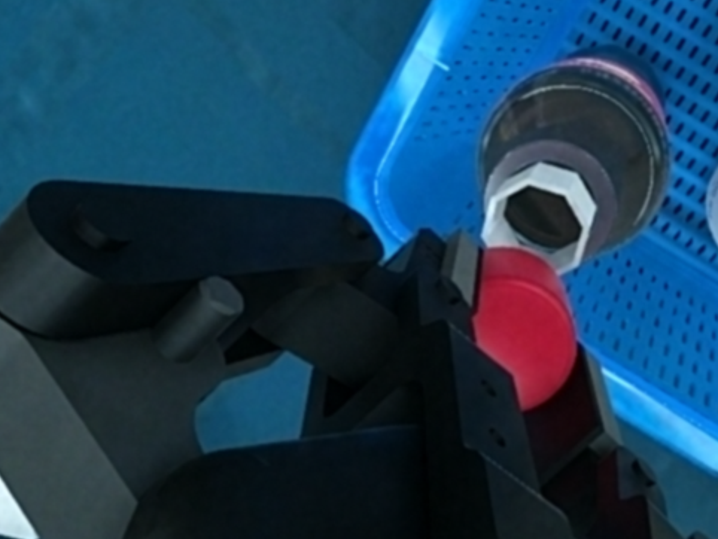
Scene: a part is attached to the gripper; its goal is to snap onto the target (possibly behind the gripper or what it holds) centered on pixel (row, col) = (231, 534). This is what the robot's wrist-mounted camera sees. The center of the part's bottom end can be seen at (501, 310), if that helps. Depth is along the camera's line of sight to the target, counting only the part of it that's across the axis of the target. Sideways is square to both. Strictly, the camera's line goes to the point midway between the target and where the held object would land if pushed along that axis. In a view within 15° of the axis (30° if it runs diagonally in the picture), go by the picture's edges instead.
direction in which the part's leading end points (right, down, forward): [-0.05, -0.23, 0.97]
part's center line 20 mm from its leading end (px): (502, 348)
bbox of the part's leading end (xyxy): [434, 246, 568, 371]
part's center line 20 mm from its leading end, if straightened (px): (482, 348)
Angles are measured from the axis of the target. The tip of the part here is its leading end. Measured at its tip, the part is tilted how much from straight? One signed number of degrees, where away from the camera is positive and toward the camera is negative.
+6°
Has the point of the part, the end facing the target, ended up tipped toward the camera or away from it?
Away from it
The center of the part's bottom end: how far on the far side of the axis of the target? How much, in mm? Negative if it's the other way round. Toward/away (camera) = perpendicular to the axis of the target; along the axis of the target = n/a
18
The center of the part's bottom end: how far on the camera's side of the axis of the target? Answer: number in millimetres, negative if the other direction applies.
-18
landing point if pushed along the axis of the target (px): (506, 300)
